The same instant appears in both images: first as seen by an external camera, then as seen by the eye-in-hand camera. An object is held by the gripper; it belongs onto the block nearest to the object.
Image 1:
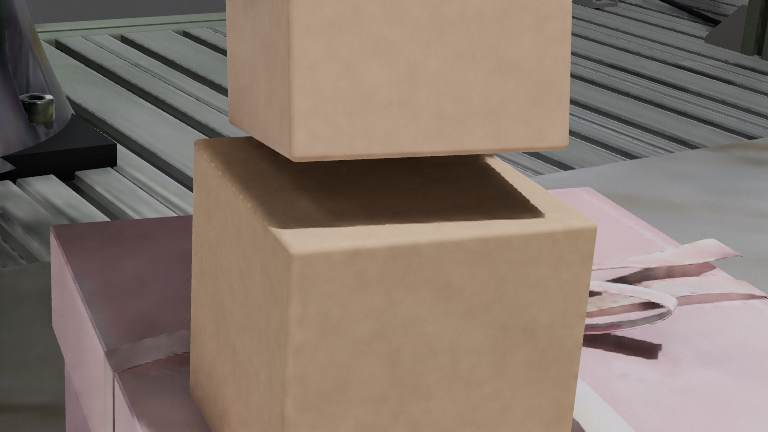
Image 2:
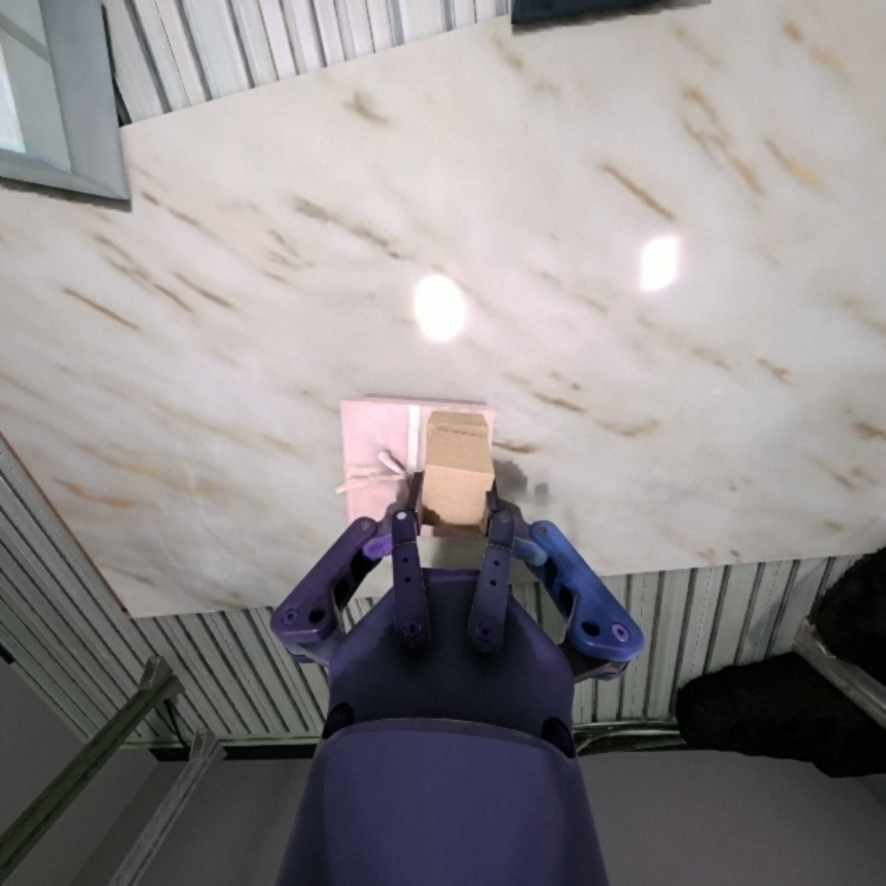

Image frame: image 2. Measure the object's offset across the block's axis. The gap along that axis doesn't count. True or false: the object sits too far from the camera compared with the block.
True

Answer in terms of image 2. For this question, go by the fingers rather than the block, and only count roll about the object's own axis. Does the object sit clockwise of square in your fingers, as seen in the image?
Yes

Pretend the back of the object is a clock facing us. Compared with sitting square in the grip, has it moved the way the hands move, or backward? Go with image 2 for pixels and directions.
It has moved the way the hands move, 10°.

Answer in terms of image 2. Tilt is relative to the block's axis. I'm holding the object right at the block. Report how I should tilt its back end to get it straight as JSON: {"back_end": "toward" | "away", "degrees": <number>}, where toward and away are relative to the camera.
{"back_end": "toward", "degrees": 10}

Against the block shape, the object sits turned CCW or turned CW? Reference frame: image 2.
CW

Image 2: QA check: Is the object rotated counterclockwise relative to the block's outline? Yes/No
No

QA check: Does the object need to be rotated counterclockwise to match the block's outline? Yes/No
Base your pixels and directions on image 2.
Yes
